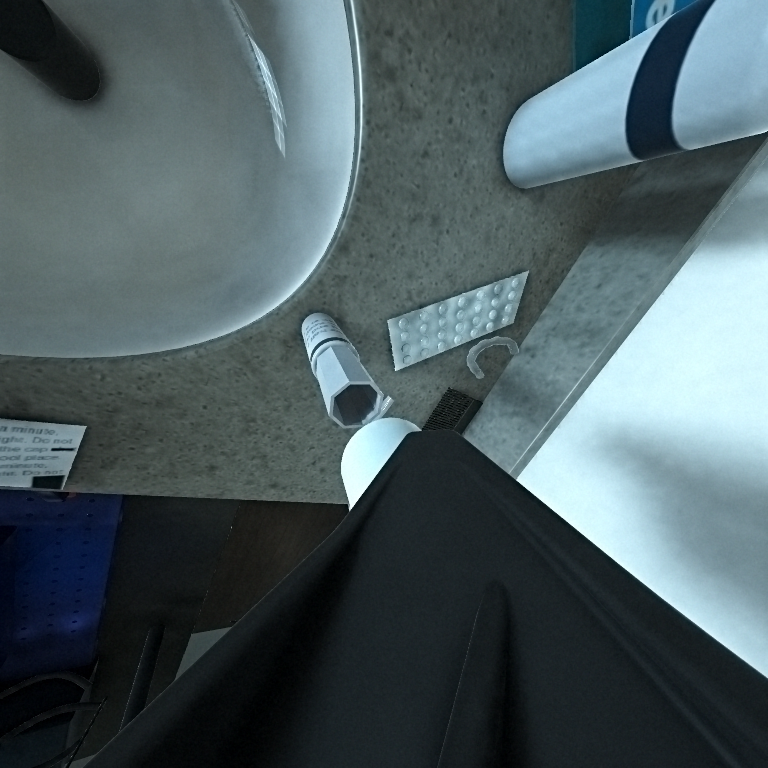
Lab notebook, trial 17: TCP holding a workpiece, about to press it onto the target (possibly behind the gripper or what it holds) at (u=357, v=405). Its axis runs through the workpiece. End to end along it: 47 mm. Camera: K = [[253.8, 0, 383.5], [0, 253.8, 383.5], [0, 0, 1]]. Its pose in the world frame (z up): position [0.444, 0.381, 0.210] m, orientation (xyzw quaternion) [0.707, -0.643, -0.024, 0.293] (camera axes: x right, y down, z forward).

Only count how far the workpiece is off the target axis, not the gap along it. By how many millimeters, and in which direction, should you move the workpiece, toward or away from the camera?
2.7 mm toward the camera

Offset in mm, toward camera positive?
-2.7 mm

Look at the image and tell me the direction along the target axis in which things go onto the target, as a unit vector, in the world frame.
[0.00, 0.00, -1.00]

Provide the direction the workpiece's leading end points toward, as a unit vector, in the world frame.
[-0.21, -0.06, -0.98]

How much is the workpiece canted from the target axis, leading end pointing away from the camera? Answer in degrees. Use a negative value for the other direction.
12

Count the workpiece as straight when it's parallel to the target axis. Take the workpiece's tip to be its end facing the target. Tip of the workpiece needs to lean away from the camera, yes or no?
No

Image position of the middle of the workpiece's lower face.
[384, 457]

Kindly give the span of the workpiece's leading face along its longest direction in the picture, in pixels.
89

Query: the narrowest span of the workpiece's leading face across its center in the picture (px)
73

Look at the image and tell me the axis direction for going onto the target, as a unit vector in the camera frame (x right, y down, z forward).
[-0.34, -0.45, 0.83]

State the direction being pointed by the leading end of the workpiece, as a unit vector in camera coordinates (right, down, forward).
[-0.32, -0.25, 0.92]

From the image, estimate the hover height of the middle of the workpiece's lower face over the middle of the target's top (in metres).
0.0302

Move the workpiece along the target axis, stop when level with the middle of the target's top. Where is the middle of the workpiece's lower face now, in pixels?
[360, 409]

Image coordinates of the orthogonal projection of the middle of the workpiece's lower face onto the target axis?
[380, 452]
